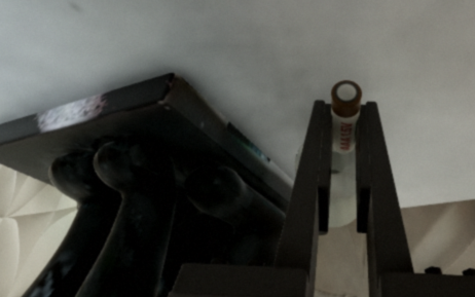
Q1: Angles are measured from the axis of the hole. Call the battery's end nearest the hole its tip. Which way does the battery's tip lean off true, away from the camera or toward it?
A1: Away

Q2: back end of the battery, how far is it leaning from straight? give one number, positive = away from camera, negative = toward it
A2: -9°

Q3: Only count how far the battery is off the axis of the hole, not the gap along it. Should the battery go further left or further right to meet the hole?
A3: left

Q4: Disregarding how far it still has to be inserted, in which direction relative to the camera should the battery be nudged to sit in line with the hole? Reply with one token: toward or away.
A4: toward
